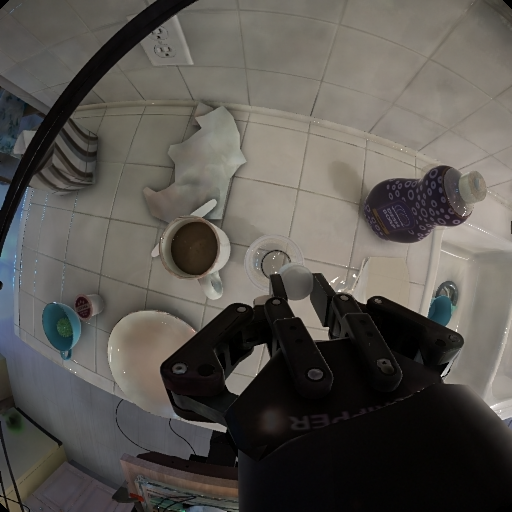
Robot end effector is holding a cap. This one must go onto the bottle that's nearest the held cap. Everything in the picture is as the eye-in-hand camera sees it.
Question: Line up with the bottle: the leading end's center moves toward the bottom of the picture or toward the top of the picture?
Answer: Up
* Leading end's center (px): (293, 279)
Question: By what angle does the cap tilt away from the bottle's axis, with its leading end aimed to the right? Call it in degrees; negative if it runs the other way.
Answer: -5
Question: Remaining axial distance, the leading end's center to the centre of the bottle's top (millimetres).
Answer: Unclear when looking along the axis: roughly 18 to 39 mm. A look from the side would help.
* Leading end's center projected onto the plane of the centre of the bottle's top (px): (289, 276)
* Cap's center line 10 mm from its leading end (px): (296, 282)
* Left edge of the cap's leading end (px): (275, 280)
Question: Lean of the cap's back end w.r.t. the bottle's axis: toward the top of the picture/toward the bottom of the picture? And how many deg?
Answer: Down, 5°
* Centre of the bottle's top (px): (276, 265)
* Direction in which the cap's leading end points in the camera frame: [-0.05, -0.09, 0.99]
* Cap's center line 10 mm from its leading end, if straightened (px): (294, 281)
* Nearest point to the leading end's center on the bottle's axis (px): (278, 267)
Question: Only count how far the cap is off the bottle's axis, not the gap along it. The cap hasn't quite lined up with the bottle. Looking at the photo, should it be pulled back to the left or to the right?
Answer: It should be pulled back to the left.
